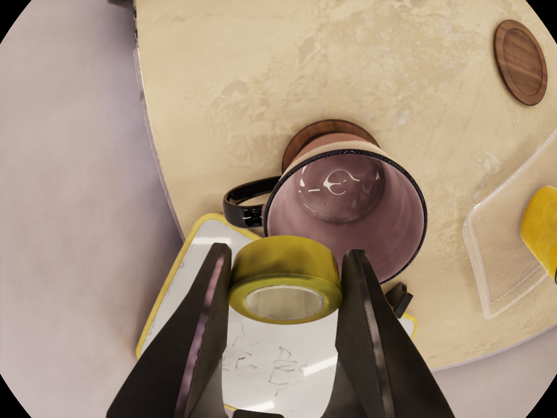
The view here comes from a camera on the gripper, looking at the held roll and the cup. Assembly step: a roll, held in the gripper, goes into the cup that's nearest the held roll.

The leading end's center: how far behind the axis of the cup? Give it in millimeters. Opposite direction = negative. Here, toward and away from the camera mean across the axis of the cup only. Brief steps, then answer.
Leading end at (285, 270), cup at (347, 234)
Gap along the axis ≈ 25.4 mm
Pushed straight in, it lands at (293, 239)
Its miss has a component of 7.8 px away from the viewer
Scale that way ≈ 1.56 px/mm
Offset = 7.8 / 1.56 = 5.0 mm
Final answer: 5.0
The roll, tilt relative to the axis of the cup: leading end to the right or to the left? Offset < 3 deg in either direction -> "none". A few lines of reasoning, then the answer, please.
Leading end at (285, 270)
10 mm back along its center line: (284, 289)
If it were straight, that would be at (281, 286)
The difference has a component of 3.6 px to the right
At about 2.35 px/mm, that's 3.6 / 2.35 = 1.5 mm
Its rear end leans asin(1.5 / 10) = 9° that way, so its leading end points to the left
Final answer: left
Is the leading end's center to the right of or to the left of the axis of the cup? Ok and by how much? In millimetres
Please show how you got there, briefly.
Leading end at (285, 270), cup at (347, 234)
Gap along the axis ≈ 25.4 mm
Pushed straight in, it lands at (293, 239)
Its miss has a component of 53.6 px to the left
Scale that way ≈ 1.87 px/mm
Offset = 53.6 / 1.87 = 28.7 mm
Final answer: 28.7 mm left
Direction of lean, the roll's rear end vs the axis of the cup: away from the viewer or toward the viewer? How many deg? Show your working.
Leading end at (285, 270)
10 mm back along its center line: (284, 289)
If it were straight, that would be at (281, 286)
The difference has a component of 3.4 px away from the viewer
At about 1.58 px/mm, that's 3.4 / 1.58 = 2.2 mm
Its rear end leans asin(2.2 / 10) = 13° that way, so its leading end points toward the viewer
Final answer: 13 deg away
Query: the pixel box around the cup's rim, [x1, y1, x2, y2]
[268, 155, 422, 289]
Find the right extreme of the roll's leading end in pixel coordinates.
(337, 268)
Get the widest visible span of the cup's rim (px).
156
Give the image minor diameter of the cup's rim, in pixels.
133
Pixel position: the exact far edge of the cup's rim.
(337, 290)
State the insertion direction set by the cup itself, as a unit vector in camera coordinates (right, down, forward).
[0.20, -0.45, 0.87]
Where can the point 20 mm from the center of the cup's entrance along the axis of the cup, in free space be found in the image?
(349, 259)
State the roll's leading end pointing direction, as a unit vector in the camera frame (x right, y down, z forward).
[0.03, -0.64, 0.77]
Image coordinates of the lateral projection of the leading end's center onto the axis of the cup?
(350, 267)
